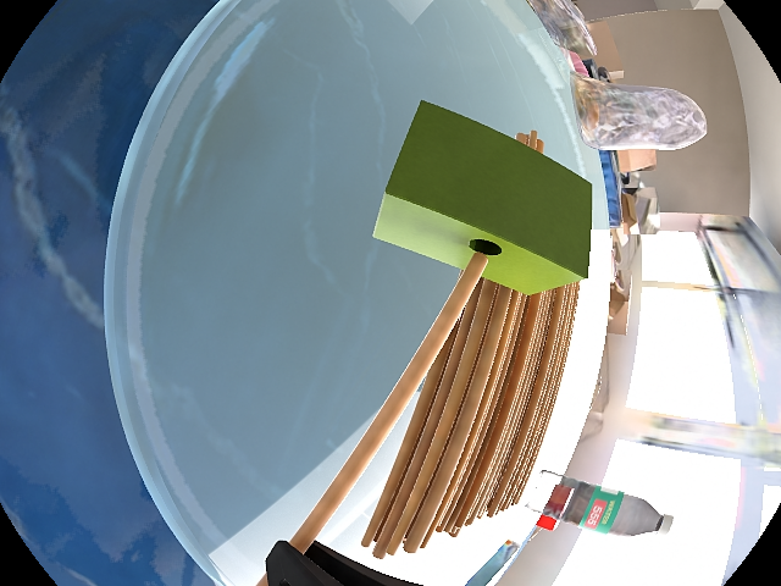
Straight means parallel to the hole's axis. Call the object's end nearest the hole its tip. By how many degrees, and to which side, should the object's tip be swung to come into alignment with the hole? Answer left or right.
14 degrees, left
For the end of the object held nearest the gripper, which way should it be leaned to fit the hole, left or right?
right
